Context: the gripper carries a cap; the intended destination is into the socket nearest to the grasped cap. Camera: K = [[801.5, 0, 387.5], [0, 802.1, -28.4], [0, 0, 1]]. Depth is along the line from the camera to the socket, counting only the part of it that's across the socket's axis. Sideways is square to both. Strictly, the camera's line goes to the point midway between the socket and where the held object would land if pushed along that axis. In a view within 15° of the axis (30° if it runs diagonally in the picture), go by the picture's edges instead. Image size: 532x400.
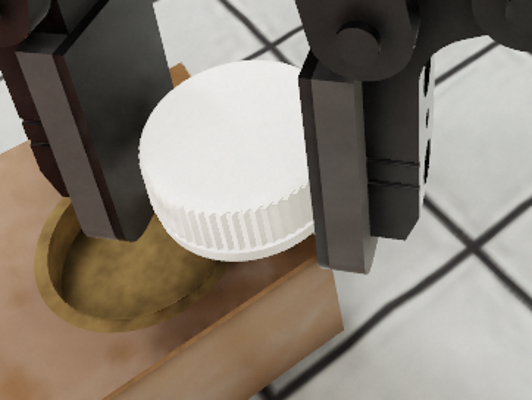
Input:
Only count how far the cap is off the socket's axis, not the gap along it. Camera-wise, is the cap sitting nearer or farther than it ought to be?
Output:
nearer

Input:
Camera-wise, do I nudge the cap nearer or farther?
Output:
farther

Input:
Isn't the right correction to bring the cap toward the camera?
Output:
No

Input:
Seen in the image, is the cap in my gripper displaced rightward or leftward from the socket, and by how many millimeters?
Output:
Rightward, 18.6 mm
